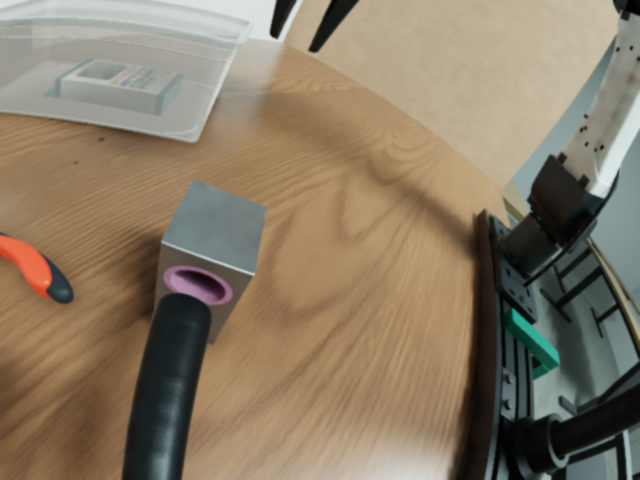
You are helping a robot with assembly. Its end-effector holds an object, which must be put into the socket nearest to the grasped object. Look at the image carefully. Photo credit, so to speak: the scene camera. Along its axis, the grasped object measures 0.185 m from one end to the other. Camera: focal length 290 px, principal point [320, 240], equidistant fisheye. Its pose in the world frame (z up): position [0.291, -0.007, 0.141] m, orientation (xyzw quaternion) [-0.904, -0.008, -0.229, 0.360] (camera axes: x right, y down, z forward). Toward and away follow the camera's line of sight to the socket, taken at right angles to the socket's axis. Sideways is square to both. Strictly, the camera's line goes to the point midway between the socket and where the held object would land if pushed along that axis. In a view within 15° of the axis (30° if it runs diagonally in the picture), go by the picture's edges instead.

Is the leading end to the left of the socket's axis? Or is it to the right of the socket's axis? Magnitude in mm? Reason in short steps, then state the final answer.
Leading end at [187, 302], socket at [197, 287]
Gap along the axis ≈ 9.1 mm
Pushed straight in, it lands at [194, 280]
Its miss has a component of 4.9 px to the left
Scale that way ≈ 2.76 px/mm
Offset = 4.9 / 2.76 = 1.8 mm
Answer: 1.8 mm left
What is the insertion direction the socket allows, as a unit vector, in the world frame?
[0.15, 0.99, 0.00]
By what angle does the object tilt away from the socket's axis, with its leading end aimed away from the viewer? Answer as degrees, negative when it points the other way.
+1
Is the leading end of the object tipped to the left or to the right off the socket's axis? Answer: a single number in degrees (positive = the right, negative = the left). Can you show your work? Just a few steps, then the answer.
Leading end at [187, 302]
50 mm back along its center line: [153, 454]
If it were straight, that would be at [155, 454]
The difference has a component of 1.4 px to the left
At about 3.74 px/mm, that's 1.4 / 3.74 = 0.4 mm
Its rear end leans asin(0.4 / 50) = 0° that way
Answer: 0
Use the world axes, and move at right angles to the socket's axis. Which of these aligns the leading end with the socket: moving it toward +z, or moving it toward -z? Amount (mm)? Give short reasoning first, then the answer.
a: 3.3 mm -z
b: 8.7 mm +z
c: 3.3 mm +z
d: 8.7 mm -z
Move to the right ≈ 1.8 mm, along [0.99, -0.15, -0.07]
Move away from the viewer ≈ 3.2 mm, along [-0.07, 0.01, -1.00]
z: 1.8 × -0.07 + 3.2 × -1.0 = -3.3 mm
Answer: a
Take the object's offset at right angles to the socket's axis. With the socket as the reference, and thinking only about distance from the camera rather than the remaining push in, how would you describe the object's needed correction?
Further from the camera
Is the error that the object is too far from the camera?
No
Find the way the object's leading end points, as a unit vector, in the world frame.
[0.15, 0.99, -0.02]
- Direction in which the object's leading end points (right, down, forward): [-0.02, -0.69, 0.72]
